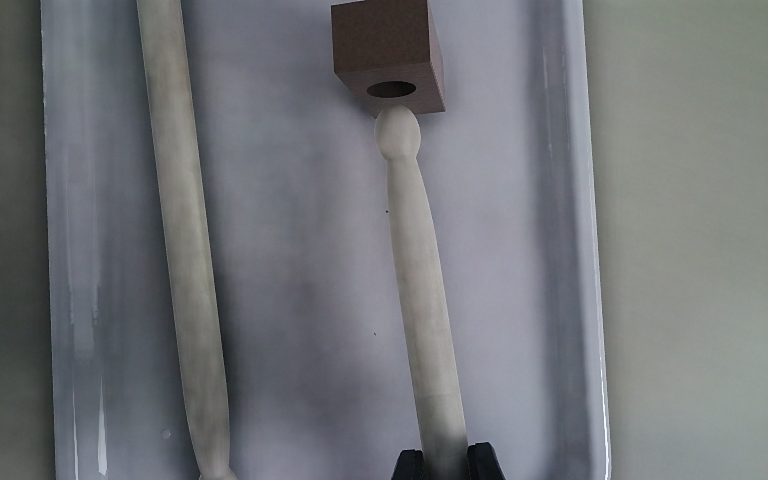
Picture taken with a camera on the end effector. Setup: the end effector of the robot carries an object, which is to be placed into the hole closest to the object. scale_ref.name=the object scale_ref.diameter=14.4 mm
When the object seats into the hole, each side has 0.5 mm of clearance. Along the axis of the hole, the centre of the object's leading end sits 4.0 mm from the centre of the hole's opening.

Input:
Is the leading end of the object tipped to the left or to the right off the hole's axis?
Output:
left

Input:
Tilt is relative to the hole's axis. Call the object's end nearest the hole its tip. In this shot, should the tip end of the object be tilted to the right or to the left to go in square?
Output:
It should be tilted to the right.
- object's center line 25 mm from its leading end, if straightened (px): (396, 183)
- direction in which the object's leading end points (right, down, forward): [-0.15, -0.99, 0.05]
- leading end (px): (392, 104)
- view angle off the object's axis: 72 deg
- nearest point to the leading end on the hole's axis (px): (392, 102)
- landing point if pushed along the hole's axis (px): (392, 92)
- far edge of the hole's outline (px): (391, 97)

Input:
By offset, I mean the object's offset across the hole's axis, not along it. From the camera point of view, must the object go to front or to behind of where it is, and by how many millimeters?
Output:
To front, 2.3 mm

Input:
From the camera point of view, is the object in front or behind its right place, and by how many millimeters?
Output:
Behind, 2.3 mm
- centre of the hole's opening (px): (391, 89)
